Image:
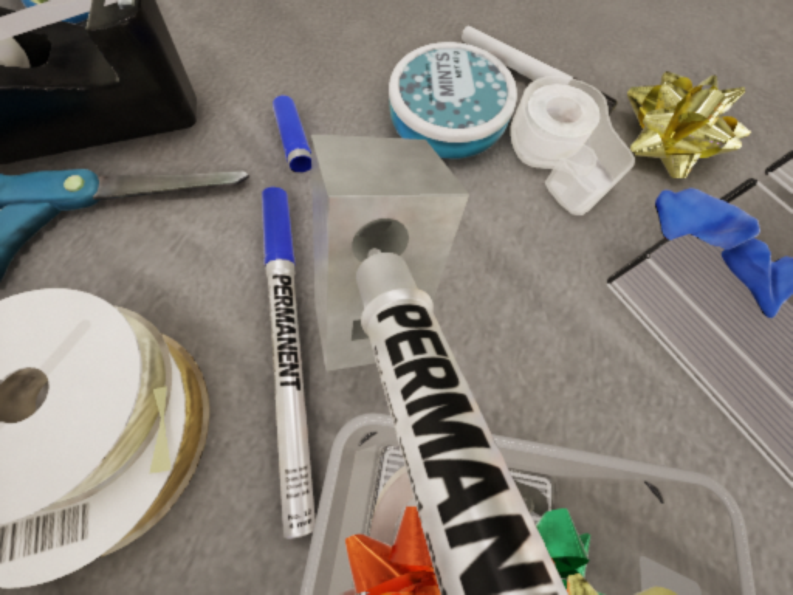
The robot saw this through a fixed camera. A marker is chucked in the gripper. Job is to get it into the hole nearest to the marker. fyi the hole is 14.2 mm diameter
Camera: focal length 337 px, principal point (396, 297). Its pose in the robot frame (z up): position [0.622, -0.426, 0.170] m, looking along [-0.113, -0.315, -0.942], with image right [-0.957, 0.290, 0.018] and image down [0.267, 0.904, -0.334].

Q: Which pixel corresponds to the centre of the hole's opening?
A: (380, 243)
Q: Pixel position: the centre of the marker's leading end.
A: (373, 251)
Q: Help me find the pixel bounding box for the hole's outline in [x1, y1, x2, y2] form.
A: [351, 218, 408, 266]
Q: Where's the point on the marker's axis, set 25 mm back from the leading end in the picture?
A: (403, 331)
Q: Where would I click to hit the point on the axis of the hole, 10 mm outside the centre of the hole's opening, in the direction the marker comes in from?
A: (391, 271)
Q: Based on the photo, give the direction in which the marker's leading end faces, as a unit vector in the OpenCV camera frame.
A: [-0.27, -0.68, 0.69]
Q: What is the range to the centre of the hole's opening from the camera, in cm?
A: 8.3 cm
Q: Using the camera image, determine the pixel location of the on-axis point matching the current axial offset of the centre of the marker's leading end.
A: (383, 251)
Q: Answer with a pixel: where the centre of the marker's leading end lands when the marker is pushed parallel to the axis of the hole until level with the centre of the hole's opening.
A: (370, 243)
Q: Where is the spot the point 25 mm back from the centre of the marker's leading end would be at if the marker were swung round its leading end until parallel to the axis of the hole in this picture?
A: (404, 335)
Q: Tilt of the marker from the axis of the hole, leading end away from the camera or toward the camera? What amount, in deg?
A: 3° away
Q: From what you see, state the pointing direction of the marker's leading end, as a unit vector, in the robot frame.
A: [-0.01, -0.91, -0.42]
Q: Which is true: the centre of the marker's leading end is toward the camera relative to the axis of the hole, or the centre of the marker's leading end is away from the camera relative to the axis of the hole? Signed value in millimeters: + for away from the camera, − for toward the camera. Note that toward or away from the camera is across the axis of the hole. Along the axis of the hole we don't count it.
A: -1.2
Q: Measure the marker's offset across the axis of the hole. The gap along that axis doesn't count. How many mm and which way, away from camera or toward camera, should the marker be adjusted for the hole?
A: 1.2 mm away from the camera.
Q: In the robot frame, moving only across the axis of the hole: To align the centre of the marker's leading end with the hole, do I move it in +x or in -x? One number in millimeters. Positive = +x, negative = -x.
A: -2.5
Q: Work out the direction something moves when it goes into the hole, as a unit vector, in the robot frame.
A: [0.00, -0.93, -0.37]
